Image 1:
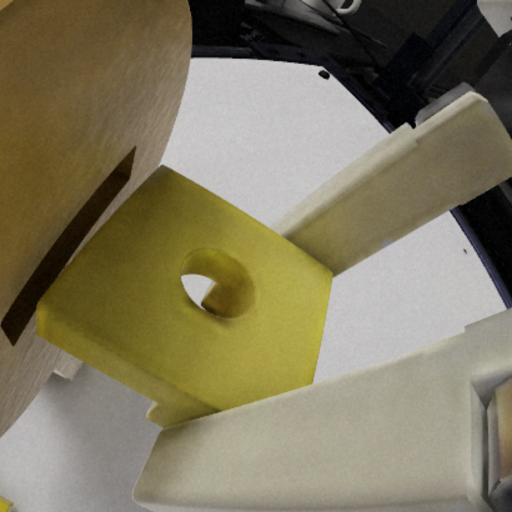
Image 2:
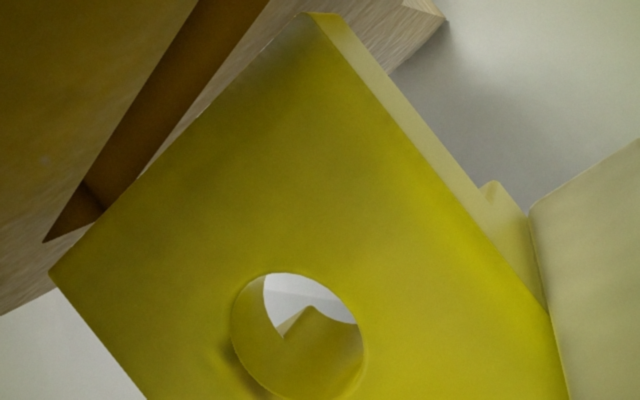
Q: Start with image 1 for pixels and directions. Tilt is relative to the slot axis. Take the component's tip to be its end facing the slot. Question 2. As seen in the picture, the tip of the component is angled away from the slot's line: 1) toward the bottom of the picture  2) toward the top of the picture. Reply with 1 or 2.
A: 2
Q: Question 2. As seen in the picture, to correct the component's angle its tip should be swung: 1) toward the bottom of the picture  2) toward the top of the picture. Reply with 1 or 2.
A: 1
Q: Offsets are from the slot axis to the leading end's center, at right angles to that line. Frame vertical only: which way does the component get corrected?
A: Toward the bottom
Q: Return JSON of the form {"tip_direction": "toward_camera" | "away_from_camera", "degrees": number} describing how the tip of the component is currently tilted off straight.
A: {"tip_direction": "toward_camera", "degrees": 2}
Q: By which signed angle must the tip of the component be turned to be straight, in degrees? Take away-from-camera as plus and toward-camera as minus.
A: +2°
